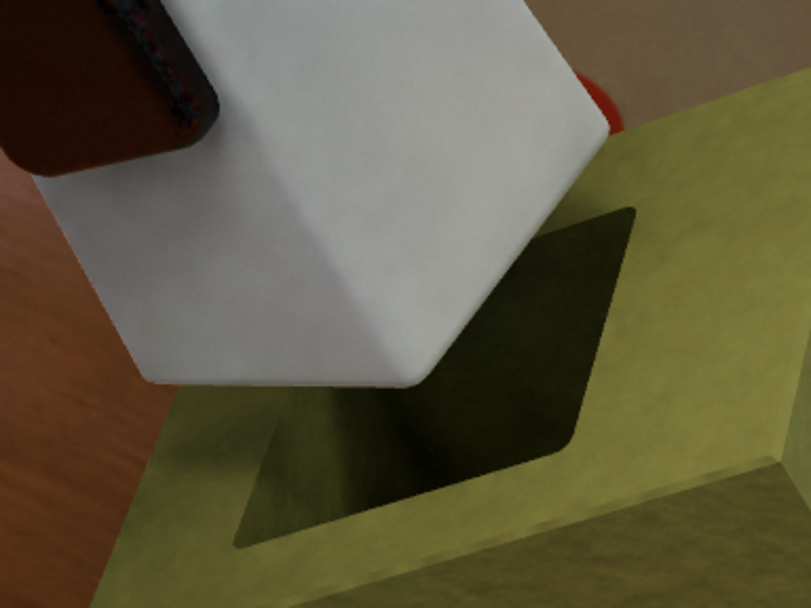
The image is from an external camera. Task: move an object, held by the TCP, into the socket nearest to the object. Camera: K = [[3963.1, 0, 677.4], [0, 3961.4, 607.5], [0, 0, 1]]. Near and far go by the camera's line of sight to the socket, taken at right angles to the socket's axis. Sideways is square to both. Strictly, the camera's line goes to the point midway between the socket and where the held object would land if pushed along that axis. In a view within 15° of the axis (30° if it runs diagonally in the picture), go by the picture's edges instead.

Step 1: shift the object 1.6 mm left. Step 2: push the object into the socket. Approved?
No. Roll the object 22° counterclockwise, as seen from its tail end. Then make that move, and slide it straight in.
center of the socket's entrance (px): (437, 375)
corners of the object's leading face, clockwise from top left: (344, 141), (621, 129), (421, 394), (142, 390)
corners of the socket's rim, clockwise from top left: (319, 308), (639, 202), (569, 449), (228, 552)
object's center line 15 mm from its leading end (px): (301, 133)
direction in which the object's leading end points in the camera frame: [0.43, 0.71, 0.56]
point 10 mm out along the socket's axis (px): (383, 295)
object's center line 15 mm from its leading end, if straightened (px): (296, 134)
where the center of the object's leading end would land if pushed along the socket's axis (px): (450, 364)
